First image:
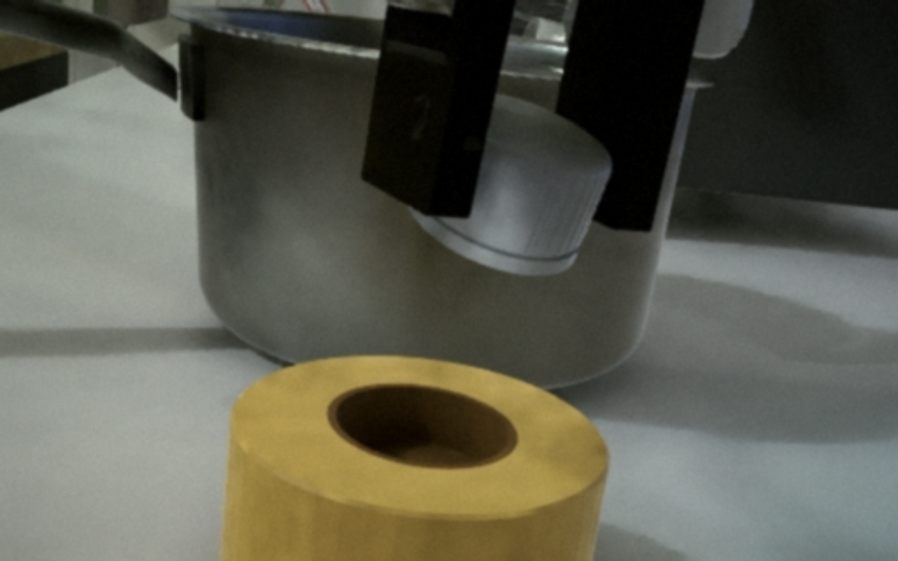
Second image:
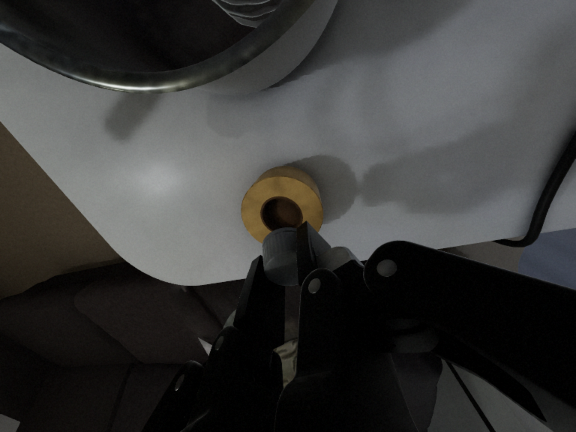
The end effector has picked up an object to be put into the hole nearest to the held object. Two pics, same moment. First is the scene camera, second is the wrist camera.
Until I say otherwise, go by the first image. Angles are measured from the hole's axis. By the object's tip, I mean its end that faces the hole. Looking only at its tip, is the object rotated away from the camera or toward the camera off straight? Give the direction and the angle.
Away from the camera, 13°
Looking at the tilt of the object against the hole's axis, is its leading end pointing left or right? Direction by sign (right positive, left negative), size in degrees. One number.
-11
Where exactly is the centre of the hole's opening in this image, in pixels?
(422, 422)
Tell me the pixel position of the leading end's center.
(491, 222)
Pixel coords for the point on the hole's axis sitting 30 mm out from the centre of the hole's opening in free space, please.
(444, 247)
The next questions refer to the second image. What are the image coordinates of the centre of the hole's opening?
(281, 216)
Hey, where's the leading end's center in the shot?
(286, 246)
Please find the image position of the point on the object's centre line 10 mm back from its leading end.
(289, 260)
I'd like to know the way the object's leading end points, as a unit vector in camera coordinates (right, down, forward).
[-0.16, -0.61, 0.78]
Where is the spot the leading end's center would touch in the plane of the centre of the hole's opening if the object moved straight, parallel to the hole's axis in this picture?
(290, 217)
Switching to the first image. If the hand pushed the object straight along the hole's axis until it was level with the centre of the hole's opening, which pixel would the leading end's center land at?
(462, 431)
